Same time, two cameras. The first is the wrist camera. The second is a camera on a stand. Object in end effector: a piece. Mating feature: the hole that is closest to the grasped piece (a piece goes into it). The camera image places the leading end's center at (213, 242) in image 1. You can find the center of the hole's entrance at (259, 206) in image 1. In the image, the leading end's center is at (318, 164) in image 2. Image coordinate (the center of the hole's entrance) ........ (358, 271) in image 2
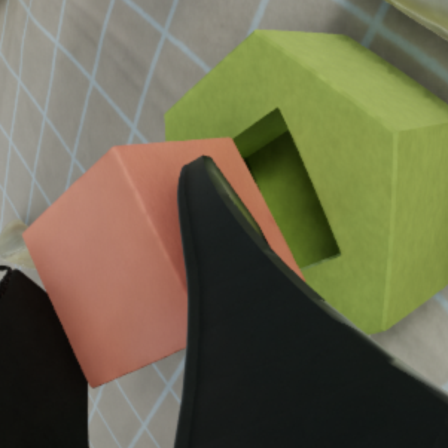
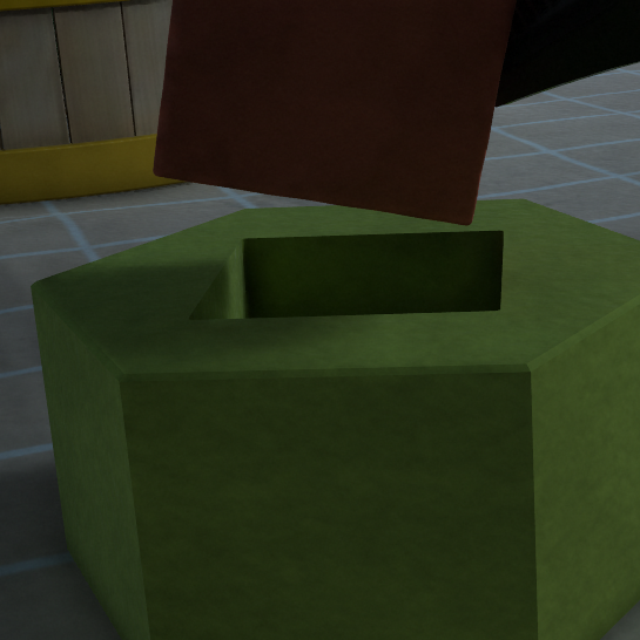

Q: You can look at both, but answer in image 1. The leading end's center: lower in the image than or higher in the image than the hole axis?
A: Lower
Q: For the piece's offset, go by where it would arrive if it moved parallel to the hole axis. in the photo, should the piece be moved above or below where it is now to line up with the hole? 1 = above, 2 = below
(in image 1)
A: 1
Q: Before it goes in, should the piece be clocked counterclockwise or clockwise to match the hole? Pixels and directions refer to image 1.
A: clockwise
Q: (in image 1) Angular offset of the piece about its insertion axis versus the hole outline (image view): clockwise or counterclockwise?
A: counterclockwise
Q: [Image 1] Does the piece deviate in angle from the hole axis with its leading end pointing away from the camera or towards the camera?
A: Away
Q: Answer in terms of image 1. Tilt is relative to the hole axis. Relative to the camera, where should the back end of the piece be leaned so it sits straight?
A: Away from the camera
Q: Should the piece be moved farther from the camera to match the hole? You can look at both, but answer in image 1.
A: No
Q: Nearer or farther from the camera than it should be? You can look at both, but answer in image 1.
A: farther
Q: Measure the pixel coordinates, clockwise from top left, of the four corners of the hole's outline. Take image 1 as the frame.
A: (192, 168), (278, 105), (342, 256), (242, 293)
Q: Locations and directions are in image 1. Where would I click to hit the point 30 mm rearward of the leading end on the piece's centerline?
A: (117, 273)
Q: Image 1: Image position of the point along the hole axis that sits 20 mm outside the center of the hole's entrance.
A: (195, 225)
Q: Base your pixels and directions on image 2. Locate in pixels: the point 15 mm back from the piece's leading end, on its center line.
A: (338, 38)
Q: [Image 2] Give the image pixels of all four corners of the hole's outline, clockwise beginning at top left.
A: (242, 238), (503, 229), (500, 311), (186, 320)
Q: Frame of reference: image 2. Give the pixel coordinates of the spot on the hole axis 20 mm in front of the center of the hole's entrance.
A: (348, 110)
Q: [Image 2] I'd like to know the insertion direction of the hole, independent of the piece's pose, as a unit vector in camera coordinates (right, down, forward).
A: [0.06, 0.95, 0.32]
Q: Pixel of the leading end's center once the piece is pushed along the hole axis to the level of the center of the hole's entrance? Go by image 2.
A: (327, 282)
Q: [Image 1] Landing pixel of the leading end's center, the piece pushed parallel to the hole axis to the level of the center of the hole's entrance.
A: (257, 228)
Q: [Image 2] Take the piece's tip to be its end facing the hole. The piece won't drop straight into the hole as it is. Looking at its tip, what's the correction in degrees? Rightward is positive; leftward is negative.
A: +13°
